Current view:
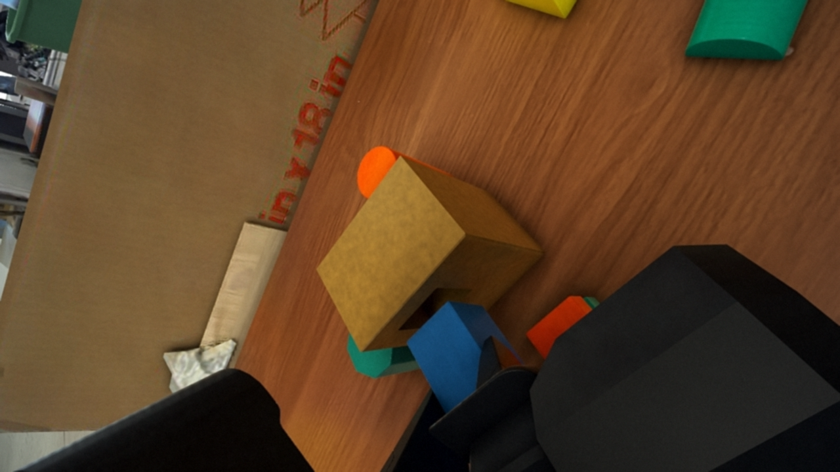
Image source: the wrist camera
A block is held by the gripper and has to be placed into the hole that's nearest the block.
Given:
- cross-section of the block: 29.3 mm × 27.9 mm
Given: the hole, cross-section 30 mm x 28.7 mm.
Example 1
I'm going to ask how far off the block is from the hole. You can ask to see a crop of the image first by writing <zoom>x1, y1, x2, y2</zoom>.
<zoom>320, 240, 480, 400</zoom>
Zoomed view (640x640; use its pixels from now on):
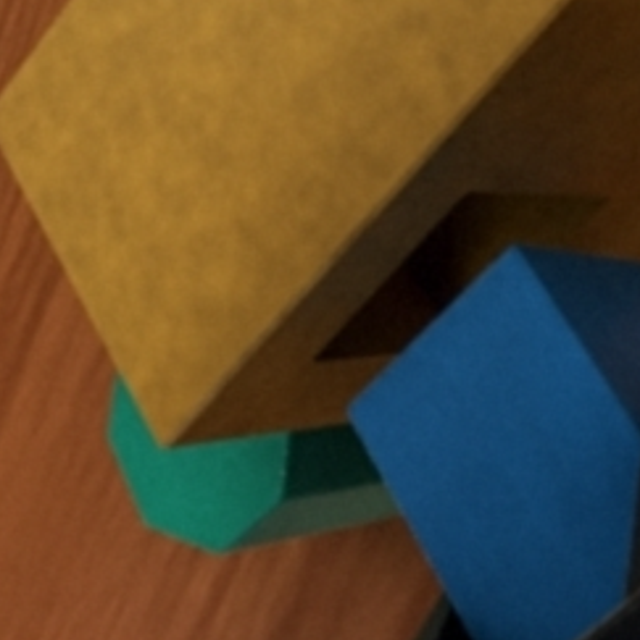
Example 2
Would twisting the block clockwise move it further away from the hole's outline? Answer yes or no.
Yes
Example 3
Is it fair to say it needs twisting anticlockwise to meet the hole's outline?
Yes
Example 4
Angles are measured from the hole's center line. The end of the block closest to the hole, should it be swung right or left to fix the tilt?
It should be swung left.
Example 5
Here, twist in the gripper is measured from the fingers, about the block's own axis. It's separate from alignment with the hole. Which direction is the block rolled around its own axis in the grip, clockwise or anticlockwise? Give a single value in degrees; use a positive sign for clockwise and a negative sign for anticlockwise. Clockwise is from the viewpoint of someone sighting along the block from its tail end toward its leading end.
+1.4
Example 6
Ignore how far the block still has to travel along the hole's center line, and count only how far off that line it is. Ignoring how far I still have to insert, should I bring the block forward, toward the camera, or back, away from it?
I should bring it back.
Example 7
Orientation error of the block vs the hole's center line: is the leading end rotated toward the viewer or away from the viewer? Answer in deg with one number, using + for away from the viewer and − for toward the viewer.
+2.9
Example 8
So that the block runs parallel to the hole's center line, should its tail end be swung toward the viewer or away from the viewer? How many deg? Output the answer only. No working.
2.9° away
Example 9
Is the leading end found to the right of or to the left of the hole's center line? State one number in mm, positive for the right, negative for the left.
-0.2
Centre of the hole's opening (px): (466, 276)
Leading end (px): (501, 331)
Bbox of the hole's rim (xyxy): [310, 191, 612, 362]
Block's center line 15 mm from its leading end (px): (572, 442)
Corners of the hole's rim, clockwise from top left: (466, 191), (612, 196), (466, 347), (310, 362)
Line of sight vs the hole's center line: 68.9°
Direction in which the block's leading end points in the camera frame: [-0.47, -0.68, 0.55]
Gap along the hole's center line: 8.6 mm
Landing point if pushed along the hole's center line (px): (460, 271)
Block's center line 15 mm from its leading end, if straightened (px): (577, 441)
